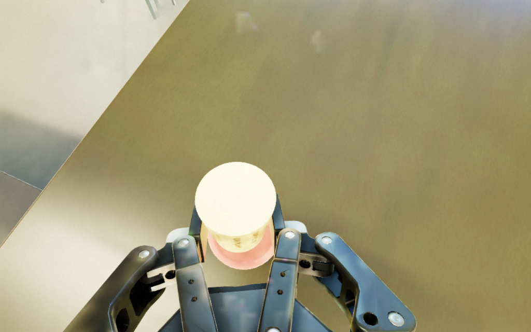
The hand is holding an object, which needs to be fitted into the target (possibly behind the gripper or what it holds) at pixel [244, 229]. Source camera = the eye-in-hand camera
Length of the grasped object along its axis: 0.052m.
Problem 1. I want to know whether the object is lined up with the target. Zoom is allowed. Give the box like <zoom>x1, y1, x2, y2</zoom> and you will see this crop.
<zoom>200, 170, 320, 290</zoom>
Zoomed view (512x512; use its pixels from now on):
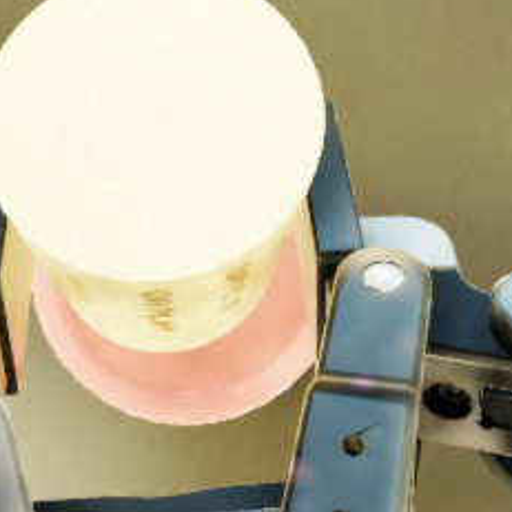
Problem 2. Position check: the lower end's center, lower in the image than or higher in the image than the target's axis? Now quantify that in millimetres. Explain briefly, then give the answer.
Lower end at [166, 241], target at [187, 254]
Gap along the axis ≈ 3.6 mm
Pushed straight in, it lands at [168, 245]
Its miss has a component of 9.0 px toward the top of the picture
Scale that way ≈ 5.87 px/mm
Offset = 9.0 / 5.87 = 1.5 mm
Answer: Higher, 1.5 mm
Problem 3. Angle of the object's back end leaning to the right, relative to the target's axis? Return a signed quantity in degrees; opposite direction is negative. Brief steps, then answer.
Lower end at [166, 241]
50 mm back along its center line: [153, 118]
If it were straight, that would be at [125, 162]
The difference has a component of 25.8 px to the right
At about 7.47 px/mm, that's 25.8 / 7.47 = 3.5 mm
Its back end leans asin(3.5 / 50) = 4° that way, so its lower end points to the left
Answer: 4
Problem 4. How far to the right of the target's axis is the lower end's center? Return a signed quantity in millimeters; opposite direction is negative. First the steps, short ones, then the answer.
Lower end at [166, 241], target at [187, 254]
Gap along the axis ≈ 3.6 mm
Pushed straight in, it lands at [168, 245]
Its miss has a component of 19.2 px to the left
Scale that way ≈ 5.84 px/mm
Offset = 19.2 / 5.84 = 3.3 mm
Answer: -3.3
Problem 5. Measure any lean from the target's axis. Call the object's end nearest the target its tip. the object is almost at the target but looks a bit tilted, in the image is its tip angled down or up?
its tip is angled down.
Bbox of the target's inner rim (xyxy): [53, 126, 320, 393]
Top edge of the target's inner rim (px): [191, 124]
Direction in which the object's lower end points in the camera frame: [-0.04, 0.51, 0.86]
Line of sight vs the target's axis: 13°
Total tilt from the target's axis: 8°
